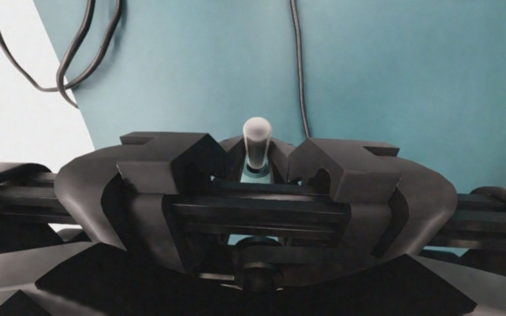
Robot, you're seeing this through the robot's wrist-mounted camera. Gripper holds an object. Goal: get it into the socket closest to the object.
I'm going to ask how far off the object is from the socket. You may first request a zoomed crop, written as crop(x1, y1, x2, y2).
crop(190, 80, 310, 200)
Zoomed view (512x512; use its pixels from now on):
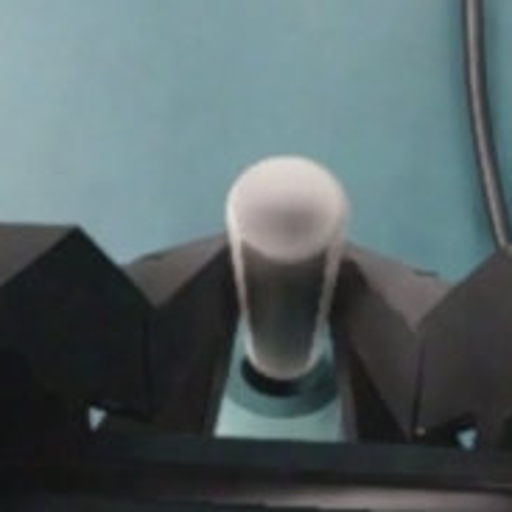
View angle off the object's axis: 18 deg

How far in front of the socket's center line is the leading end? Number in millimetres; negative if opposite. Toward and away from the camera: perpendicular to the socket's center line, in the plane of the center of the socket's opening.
-0.3
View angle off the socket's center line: 44 deg

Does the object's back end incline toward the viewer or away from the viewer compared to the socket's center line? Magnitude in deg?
Toward, 28 deg

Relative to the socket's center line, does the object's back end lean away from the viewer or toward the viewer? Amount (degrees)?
Toward, 28 deg
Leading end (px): (283, 345)
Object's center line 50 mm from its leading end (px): (290, 235)
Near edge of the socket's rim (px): (278, 398)
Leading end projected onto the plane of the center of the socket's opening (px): (281, 367)
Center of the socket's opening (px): (280, 368)
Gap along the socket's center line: 6.9 mm
